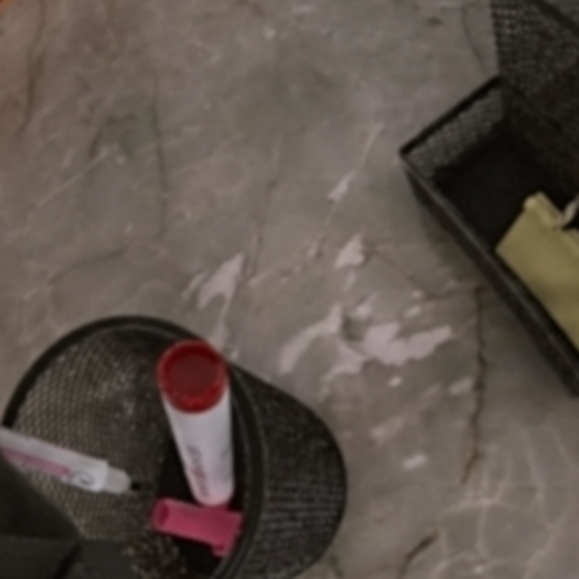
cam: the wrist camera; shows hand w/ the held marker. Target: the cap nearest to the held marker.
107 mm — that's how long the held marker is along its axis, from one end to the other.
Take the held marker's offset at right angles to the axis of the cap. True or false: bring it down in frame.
True
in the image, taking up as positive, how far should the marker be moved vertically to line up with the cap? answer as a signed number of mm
-7 mm
